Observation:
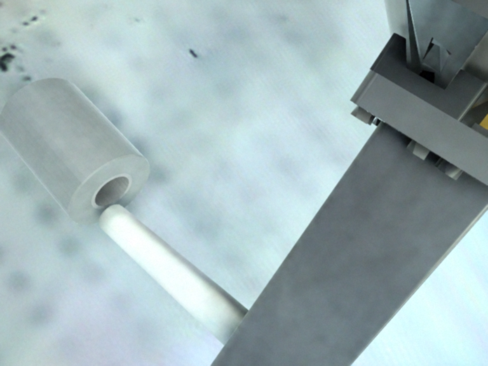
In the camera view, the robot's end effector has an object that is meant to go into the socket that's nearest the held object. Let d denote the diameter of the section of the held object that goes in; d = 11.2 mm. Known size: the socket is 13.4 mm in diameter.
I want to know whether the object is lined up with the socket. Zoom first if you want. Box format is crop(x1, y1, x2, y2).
crop(20, 150, 190, 320)
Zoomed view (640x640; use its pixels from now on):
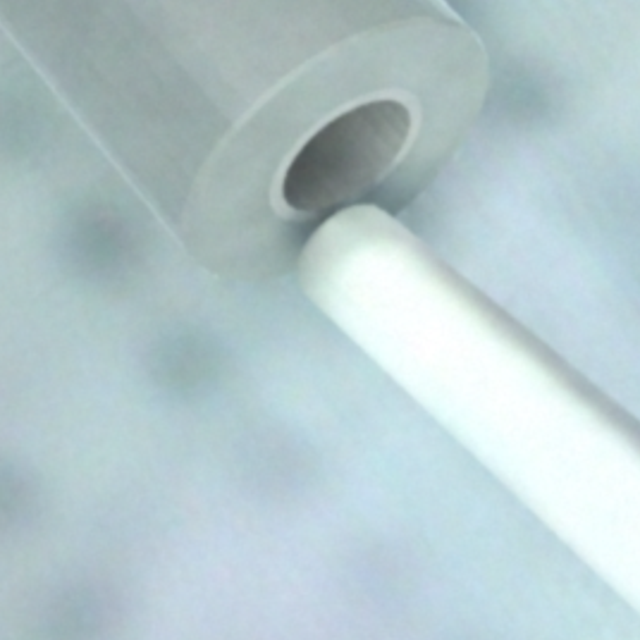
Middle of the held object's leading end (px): [332, 241]
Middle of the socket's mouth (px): [348, 155]
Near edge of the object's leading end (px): [314, 222]
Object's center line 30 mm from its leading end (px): [571, 449]
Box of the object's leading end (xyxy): [288, 197, 375, 284]
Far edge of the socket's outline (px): [370, 182]
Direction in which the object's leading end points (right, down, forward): [-0.77, -0.58, 0.27]
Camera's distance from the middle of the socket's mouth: 14.6 cm
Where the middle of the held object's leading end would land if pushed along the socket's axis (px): [306, 210]
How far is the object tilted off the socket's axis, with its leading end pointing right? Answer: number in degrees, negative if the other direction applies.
-7.0
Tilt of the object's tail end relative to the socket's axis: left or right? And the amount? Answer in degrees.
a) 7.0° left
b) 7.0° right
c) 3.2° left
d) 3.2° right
b
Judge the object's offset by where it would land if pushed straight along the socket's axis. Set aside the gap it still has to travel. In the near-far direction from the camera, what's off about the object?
It's too far from the camera.
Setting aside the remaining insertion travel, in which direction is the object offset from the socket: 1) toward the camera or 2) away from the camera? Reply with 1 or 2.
2
